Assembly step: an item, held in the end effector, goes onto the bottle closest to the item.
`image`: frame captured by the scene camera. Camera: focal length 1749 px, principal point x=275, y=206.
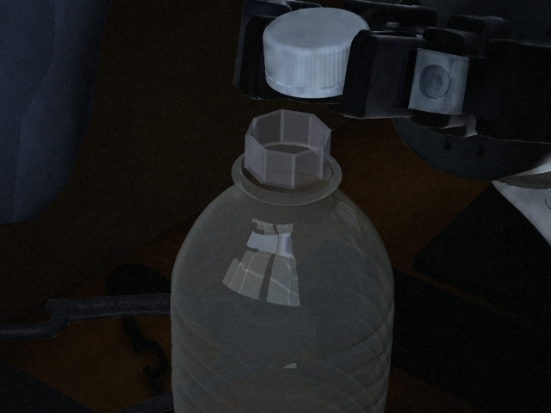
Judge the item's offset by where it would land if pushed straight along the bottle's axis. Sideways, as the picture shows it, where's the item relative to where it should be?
Too far right
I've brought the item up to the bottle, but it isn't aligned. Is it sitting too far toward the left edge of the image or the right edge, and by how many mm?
The right edge, 7 mm
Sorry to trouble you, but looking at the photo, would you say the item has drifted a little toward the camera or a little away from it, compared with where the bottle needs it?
away
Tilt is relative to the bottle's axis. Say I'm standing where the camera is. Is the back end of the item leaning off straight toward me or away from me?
Away
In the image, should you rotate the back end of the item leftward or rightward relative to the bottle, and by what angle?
Rightward, 6°
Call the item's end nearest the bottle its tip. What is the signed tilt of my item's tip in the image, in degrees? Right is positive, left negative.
6°
